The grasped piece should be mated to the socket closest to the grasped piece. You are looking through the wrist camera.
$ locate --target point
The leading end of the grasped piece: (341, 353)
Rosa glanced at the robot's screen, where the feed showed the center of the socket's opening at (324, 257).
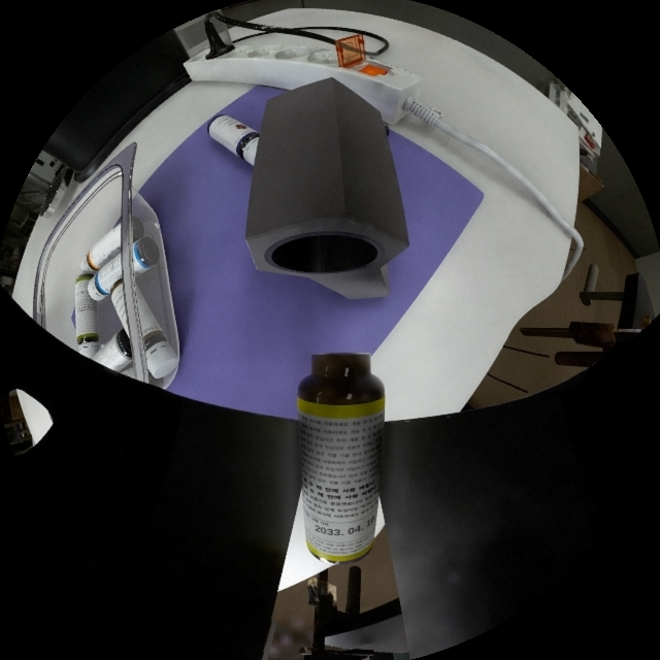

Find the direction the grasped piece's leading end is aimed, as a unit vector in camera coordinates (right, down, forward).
[-0.01, -1.00, 0.05]
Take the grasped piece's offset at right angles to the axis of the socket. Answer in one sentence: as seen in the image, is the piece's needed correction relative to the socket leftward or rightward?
Its needed correction is leftward.
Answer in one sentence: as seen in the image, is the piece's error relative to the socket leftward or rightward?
Its error is rightward.
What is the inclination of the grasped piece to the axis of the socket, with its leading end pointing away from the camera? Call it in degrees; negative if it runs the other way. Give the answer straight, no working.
1
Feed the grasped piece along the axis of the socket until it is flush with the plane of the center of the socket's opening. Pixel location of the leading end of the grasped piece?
(336, 259)
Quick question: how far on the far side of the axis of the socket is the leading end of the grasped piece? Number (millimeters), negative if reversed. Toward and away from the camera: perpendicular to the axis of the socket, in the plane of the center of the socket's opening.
1.7
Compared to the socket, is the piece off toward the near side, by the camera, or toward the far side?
Toward the far side, 1.7 mm.
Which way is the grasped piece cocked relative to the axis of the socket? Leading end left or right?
Right
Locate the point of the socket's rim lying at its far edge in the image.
(326, 272)
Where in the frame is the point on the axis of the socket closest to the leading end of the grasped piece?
(328, 354)
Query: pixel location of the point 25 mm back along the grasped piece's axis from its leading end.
(341, 440)
